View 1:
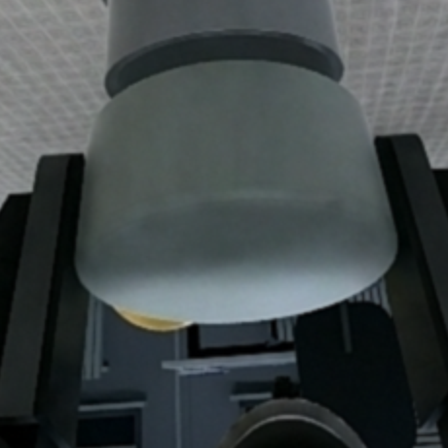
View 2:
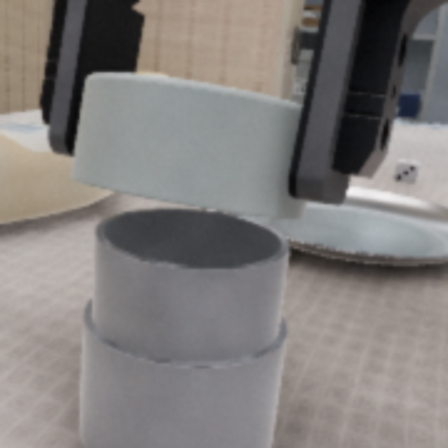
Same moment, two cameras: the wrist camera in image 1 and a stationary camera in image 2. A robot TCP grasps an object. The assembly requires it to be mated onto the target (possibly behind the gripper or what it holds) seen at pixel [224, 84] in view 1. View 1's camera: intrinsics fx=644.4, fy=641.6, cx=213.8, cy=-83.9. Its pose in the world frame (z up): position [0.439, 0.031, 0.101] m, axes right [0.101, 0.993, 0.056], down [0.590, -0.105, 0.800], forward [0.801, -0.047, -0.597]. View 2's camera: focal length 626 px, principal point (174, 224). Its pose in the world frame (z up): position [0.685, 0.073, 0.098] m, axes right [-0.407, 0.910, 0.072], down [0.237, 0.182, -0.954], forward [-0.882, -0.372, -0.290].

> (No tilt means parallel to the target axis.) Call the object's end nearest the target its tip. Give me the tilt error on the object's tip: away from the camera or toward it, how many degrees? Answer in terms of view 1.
Away from the camera, 12°
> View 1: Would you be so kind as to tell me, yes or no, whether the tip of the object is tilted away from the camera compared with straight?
Yes
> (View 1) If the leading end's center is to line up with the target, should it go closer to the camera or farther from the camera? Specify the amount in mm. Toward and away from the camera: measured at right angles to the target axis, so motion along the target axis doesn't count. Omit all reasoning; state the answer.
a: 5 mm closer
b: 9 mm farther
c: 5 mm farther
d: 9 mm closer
a
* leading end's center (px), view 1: (228, 143)
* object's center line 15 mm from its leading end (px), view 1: (234, 224)
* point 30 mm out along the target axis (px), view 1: (237, 261)
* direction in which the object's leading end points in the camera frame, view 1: [-0.05, -0.66, 0.75]
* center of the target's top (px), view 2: (192, 234)
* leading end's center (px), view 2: (186, 197)
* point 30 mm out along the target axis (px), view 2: (203, 103)
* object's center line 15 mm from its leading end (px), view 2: (198, 130)
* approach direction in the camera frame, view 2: [-0.07, 0.95, 0.29]
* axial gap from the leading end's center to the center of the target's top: 10 mm
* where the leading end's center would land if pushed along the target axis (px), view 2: (183, 238)
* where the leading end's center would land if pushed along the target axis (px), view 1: (225, 93)
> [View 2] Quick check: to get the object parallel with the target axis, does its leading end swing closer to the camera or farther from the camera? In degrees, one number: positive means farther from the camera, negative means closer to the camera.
11
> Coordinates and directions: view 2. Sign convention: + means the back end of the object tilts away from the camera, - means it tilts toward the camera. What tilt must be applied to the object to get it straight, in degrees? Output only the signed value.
-11
